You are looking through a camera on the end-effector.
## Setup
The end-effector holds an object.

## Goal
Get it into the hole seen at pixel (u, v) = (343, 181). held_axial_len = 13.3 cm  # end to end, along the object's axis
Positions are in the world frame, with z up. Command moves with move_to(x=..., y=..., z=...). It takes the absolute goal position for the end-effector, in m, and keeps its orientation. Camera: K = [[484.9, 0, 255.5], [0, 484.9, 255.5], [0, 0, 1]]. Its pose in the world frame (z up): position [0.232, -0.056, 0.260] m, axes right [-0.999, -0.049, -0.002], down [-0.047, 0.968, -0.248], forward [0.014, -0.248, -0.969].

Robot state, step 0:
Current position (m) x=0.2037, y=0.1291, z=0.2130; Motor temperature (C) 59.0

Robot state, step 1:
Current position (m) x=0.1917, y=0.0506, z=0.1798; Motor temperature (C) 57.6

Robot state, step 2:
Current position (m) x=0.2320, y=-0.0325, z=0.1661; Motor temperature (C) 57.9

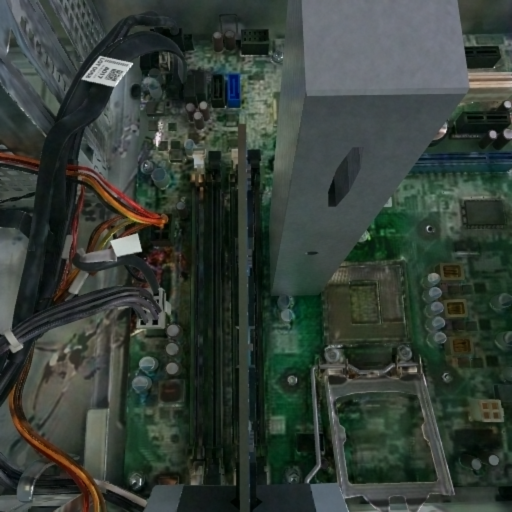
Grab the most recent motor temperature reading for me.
57.9 C
